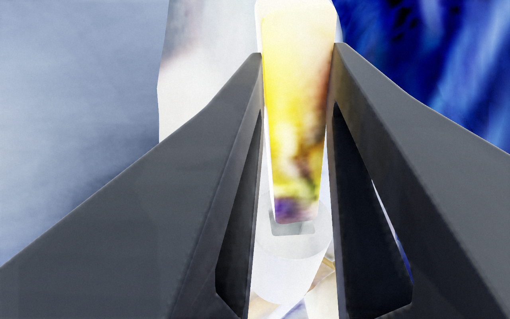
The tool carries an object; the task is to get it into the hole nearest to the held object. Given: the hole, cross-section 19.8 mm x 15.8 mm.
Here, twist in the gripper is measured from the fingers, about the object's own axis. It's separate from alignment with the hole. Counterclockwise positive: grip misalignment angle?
+11°
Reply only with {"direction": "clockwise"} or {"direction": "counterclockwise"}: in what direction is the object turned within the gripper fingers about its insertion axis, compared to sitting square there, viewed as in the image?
{"direction": "counterclockwise"}
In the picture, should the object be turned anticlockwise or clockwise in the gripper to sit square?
clockwise
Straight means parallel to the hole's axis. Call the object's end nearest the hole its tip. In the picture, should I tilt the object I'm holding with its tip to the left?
Yes
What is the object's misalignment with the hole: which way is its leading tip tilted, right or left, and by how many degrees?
Right, 8 degrees
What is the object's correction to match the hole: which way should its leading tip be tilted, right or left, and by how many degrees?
Left, 8 degrees
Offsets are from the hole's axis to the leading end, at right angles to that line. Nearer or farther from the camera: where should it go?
farther
